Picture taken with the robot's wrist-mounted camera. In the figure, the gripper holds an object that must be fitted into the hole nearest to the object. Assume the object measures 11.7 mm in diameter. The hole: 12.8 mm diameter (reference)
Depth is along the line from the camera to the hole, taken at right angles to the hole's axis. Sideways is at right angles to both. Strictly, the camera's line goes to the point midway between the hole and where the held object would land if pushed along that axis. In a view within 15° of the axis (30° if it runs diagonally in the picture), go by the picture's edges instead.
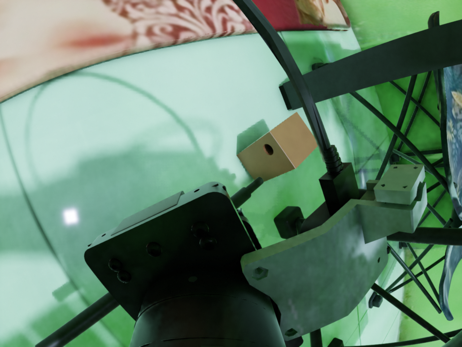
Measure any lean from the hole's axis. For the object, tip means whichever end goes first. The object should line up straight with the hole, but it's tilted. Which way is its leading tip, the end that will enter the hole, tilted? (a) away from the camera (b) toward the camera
a
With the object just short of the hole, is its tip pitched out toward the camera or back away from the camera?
Back away from the camera
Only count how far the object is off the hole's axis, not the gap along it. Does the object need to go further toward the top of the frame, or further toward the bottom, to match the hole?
Further toward the top
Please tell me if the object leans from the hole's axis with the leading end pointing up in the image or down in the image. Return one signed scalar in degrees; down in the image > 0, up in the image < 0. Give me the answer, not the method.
+1
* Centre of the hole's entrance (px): (268, 149)
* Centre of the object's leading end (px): (260, 180)
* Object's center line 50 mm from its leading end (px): (226, 209)
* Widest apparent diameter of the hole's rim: 13 px
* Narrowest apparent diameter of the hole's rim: 8 px
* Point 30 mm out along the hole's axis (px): (249, 165)
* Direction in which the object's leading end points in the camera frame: [0.66, -0.48, 0.58]
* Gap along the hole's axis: 26 mm
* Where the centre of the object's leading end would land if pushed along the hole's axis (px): (276, 165)
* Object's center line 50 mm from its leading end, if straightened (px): (224, 211)
